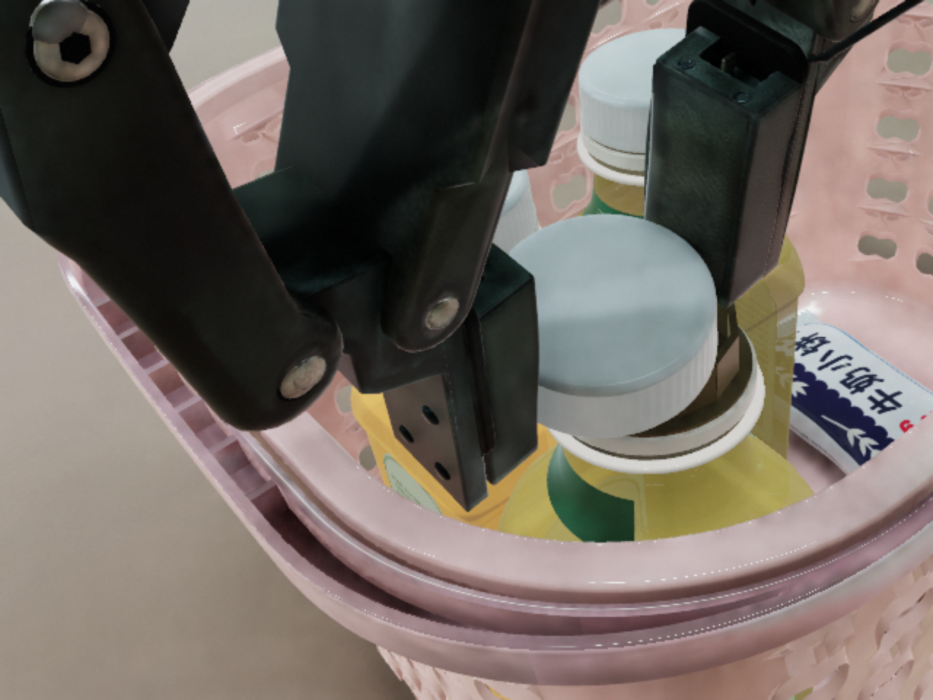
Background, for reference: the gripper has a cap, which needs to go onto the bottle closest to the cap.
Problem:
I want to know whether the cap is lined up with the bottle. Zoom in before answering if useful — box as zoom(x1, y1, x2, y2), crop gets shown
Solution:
zoom(310, 140, 850, 680)
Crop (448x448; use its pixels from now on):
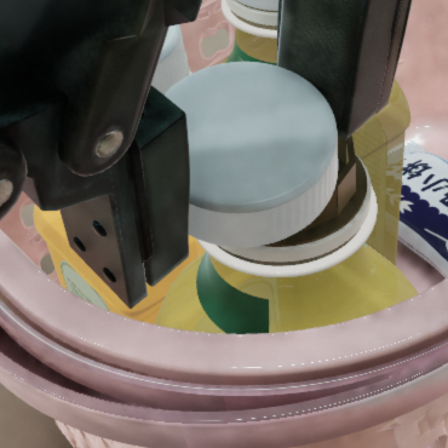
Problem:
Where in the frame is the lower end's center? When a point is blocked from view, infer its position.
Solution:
(241, 168)
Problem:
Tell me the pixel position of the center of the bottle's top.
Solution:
(277, 153)
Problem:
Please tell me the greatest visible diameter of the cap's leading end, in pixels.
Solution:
189
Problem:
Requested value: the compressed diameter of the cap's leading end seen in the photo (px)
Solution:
151
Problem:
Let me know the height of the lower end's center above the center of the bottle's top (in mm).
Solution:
4
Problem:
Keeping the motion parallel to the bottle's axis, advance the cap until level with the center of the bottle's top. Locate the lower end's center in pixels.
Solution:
(243, 182)
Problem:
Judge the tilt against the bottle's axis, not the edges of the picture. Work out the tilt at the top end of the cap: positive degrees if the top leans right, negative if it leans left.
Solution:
+2°
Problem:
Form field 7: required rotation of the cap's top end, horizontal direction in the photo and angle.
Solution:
Left, 2°
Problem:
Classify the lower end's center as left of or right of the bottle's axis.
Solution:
Left
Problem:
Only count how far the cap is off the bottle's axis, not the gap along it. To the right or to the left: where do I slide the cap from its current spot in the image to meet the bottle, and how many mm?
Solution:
To the right, 8 mm
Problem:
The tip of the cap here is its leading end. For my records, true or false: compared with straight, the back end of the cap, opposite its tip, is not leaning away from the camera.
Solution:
True
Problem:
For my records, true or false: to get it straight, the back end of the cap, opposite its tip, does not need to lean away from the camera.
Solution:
False
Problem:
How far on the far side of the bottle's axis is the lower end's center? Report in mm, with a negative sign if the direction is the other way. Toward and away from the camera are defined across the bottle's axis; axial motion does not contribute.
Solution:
-8
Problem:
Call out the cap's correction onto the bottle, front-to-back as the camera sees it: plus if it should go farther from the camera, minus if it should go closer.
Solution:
+8 mm
